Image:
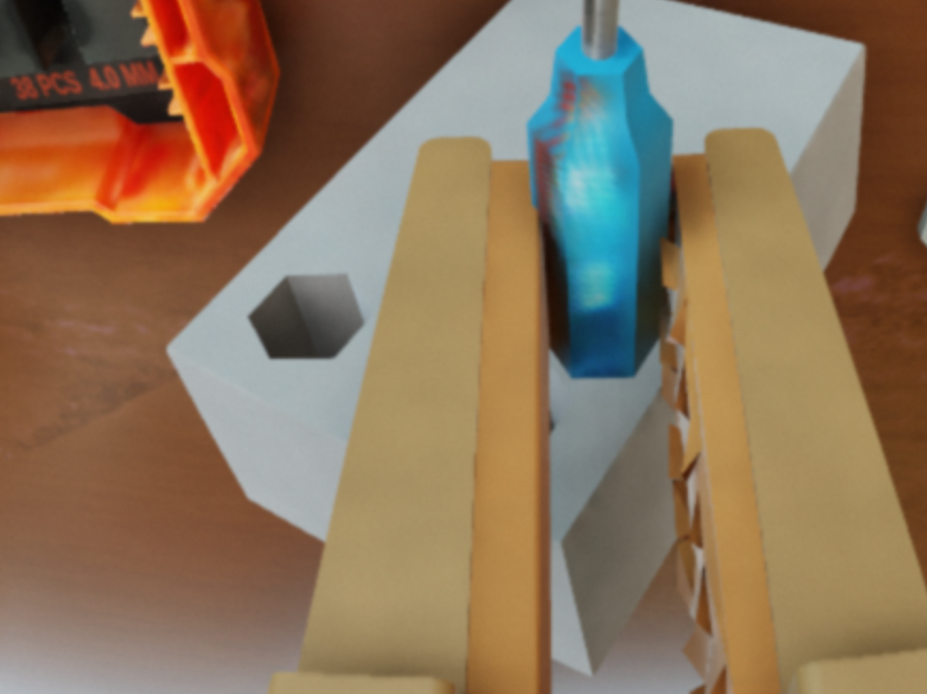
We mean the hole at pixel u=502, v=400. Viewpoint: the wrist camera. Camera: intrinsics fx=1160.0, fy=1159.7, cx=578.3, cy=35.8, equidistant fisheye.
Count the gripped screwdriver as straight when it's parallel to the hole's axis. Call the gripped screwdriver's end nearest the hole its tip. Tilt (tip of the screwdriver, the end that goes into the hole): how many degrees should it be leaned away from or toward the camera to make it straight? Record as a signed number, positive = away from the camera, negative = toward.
-4°

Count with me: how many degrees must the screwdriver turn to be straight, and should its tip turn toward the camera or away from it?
4 degrees, toward the camera.

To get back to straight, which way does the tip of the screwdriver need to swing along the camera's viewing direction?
Toward the camera

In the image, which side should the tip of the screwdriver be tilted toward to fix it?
Right

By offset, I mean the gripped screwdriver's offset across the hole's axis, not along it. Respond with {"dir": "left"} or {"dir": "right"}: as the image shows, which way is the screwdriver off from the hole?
{"dir": "right"}

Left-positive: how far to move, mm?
8 mm

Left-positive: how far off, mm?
-8 mm

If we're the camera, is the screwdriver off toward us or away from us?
toward us
